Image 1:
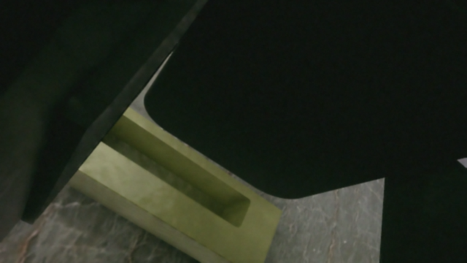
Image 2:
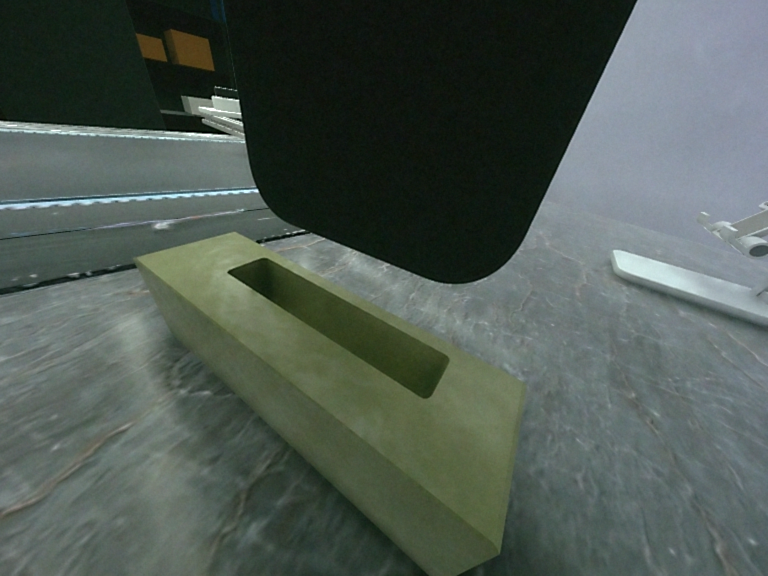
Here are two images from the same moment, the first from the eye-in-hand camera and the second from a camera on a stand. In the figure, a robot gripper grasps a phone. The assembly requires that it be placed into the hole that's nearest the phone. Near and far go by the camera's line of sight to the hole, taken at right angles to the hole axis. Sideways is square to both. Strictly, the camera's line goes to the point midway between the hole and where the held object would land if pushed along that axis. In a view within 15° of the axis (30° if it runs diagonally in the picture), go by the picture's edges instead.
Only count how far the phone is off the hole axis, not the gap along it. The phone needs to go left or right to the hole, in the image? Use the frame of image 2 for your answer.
Left

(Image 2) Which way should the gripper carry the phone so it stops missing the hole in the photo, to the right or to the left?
It should carry it to the left.

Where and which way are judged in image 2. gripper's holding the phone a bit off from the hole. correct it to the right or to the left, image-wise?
to the left

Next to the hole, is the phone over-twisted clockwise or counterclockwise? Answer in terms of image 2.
counterclockwise

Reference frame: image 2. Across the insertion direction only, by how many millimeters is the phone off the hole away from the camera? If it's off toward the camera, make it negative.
+3.8 mm

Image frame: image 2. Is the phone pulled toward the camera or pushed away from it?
pushed
